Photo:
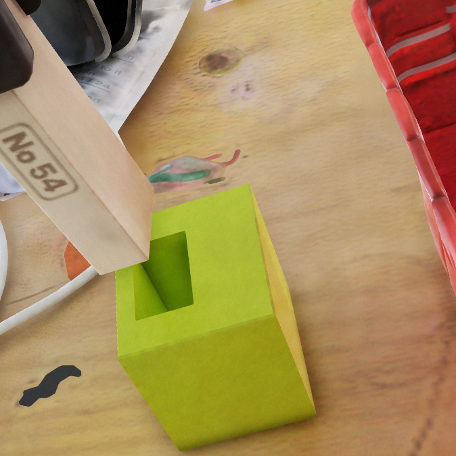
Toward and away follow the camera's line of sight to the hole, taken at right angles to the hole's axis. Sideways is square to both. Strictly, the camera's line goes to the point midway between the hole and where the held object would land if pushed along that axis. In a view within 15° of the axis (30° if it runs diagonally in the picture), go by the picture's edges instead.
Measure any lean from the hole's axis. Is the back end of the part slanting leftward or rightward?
It slants leftward.
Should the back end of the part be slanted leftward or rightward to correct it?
It should be slanted rightward.
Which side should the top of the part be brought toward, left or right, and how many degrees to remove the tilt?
Right, 8°
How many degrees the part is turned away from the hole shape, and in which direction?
7° clockwise
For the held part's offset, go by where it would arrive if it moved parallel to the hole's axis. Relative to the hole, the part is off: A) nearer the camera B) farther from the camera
B
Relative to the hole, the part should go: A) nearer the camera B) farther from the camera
A
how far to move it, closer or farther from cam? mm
closer, 6 mm
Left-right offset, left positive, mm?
2 mm
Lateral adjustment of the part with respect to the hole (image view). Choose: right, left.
Right
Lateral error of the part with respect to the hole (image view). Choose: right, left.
Left
